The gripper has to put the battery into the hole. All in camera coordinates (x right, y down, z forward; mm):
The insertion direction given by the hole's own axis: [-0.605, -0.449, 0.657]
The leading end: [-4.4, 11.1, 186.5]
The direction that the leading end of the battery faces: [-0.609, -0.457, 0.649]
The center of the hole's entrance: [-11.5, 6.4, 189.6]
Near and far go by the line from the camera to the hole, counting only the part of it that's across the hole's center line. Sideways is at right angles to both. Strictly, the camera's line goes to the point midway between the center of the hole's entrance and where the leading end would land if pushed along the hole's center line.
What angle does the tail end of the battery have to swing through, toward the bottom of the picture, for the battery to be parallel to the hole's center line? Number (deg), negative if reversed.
0
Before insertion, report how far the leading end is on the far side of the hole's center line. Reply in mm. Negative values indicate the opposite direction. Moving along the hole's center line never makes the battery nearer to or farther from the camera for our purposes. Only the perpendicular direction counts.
3.2
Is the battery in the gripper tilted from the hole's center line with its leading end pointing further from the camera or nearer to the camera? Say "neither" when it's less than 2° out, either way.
neither
